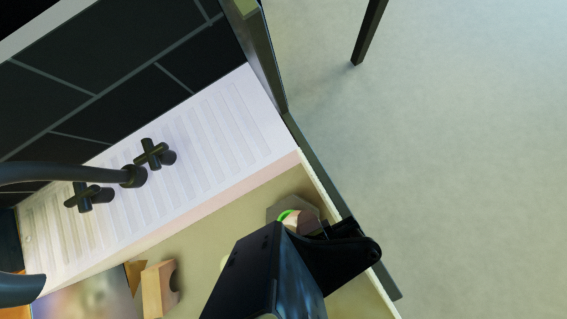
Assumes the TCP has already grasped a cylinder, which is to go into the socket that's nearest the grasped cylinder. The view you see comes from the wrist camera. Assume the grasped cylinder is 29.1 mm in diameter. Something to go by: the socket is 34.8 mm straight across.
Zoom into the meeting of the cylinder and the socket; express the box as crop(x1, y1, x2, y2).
crop(250, 160, 350, 260)
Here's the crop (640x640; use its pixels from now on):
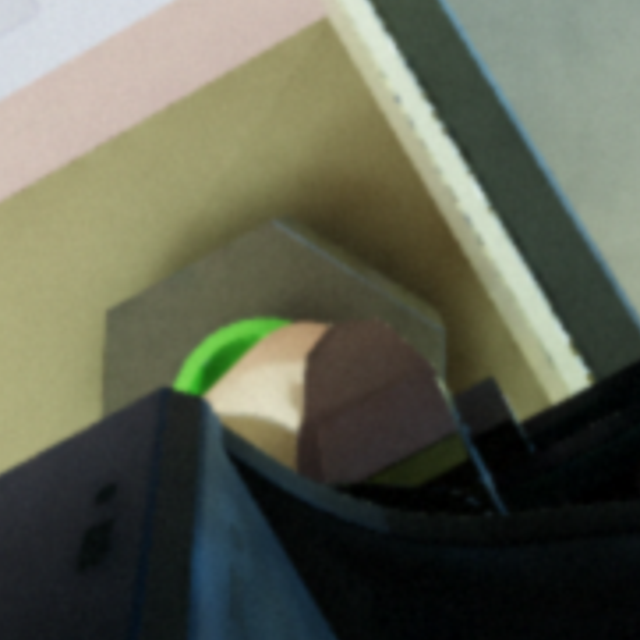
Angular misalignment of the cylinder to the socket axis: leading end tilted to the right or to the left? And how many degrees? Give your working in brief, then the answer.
Leading end at x=309, y=400
30 mm back along its center line: x=293, y=433
If it were straight, that would be at x=297, y=438
The difference has a component of 3.8 px to the left
At about 5.93 px/mm, that's 3.8 / 5.93 = 0.6 mm
Its rear end leans asin(0.6 / 30) = 1° that way, so its leading end points to the right
Answer: Right, 1 degree
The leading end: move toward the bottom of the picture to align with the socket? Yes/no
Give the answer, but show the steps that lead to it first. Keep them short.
Leading end at x=309, y=400, socket at x=268, y=424
Gap along the axis ≈ 2.9 mm
Pushed straight in, it lands at x=310, y=396
Its miss has a component of 29.3 px toward the top of the picture
Scale that way ≈ 5.3 px/mm
Offset = 29.3 / 5.3 = 5.5 mm
Answer: Yes
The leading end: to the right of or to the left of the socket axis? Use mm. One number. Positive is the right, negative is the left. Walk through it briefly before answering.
Leading end at x=309, y=400, socket at x=268, y=424
Gap along the axis ≈ 2.9 mm
Pushed straight in, it lands at x=310, y=396
Its miss has a component of 42.1 px to the right
Scale that way ≈ 5.01 px/mm
Offset = 42.1 / 5.01 = 8.4 mm
Answer: 8.4
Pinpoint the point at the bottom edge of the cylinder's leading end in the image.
x=310, y=479
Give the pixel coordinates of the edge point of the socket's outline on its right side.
x=356, y=428
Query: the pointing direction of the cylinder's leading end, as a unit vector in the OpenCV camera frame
[0.18, 0.18, 0.97]
